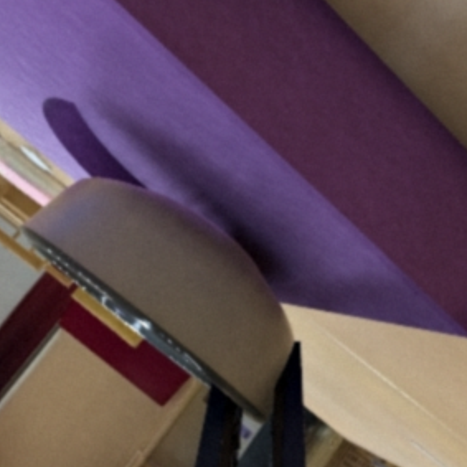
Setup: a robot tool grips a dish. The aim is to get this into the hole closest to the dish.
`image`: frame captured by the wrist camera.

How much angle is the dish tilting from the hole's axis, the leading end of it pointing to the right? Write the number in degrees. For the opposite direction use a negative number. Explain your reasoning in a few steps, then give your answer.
Leading end at (203,240)
30 mm back along its center line: (143,315)
If it were straight, that would be at (144,315)
The difference has a component of 0.5 px to the left
At about 3.28 px/mm, that's 0.5 / 3.28 = 0.2 mm
Its back end leans asin(0.2 / 30) = 0° that way
=> 0
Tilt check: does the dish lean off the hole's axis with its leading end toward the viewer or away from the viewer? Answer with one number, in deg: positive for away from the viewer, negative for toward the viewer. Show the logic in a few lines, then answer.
If it were straight, the dish would be seen about 77° from end-on
It's seen about 76° from end-on
Its back end leans 77 - 76 = 1° toward the viewer, so its leading end points away from the viewer
=> +1
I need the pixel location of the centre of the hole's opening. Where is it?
(143,193)
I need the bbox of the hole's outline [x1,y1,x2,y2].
[42, 98, 247, 272]
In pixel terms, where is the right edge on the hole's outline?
(243,274)
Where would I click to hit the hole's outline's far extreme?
(135,216)
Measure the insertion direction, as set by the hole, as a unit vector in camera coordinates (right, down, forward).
[0.61, -0.77, 0.16]
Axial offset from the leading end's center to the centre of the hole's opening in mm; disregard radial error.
1.6 mm
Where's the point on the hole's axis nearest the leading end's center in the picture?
(140,197)
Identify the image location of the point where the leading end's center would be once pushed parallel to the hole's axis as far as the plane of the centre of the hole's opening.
(206,236)
